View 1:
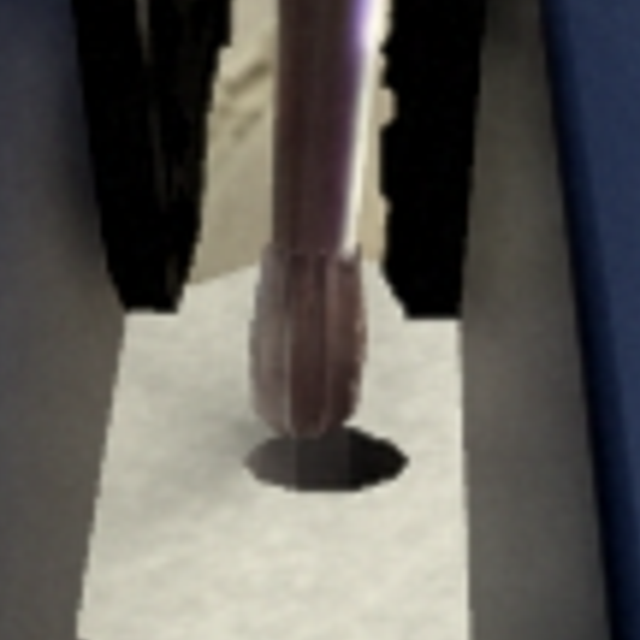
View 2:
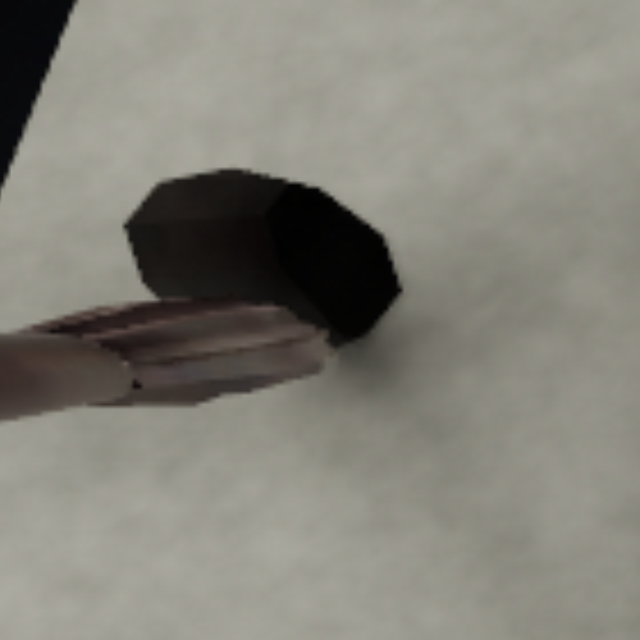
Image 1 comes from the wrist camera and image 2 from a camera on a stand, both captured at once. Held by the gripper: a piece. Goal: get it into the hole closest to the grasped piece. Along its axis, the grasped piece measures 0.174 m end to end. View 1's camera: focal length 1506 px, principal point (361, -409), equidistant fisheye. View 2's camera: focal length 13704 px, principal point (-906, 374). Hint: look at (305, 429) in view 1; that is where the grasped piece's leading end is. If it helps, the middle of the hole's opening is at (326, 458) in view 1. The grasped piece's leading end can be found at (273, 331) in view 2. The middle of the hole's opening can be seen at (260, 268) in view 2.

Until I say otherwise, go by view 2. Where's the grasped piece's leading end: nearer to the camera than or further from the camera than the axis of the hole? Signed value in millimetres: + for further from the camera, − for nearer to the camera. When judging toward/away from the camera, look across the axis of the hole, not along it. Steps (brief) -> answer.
View 2: leading end at (273, 331), hole at (260, 268)
View 1: leading end at (305, 429), hole at (326, 458)
Let g be the gap along the axis, d the offset away from view 2's camera, and s the offset downward in view 2
s ≈ 2.5 mm
In view 2 it looks -0.3 mm out along the axis: 0.42 g + 0.91 d - 0.01 s = -0.3
In view 1 it looks 2.2 mm out along the axis: 0.7 g + 0.24 d + 0.67 s = 2.2
Solving: g = 1.0 mm, d = -0.8 mm
=> -0.8

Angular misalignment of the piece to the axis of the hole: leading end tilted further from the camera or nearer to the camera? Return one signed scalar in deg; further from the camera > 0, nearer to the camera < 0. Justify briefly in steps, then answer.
If it were straight, the piece would be seen about 25° from end-on
It's seen about 26° from end-on
Its rear end leans 26 - 25 = 1° further from the camera, so its leading end points nearer to the camera
=> -1
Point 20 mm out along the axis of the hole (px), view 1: (328, 247)
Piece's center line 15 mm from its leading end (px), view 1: (306, 267)
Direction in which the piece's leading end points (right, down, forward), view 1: [-0.02, 0.99, 0.15]
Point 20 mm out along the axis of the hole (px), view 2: (36, 286)
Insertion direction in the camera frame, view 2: [0.49, -0.04, 0.87]
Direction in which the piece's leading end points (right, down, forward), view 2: [0.51, -0.10, 0.86]
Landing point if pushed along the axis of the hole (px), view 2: (283, 330)
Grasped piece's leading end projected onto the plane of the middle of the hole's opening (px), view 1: (305, 439)

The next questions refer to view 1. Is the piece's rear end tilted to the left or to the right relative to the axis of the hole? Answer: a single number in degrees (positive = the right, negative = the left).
0

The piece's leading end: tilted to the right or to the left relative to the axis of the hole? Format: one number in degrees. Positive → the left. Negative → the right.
0
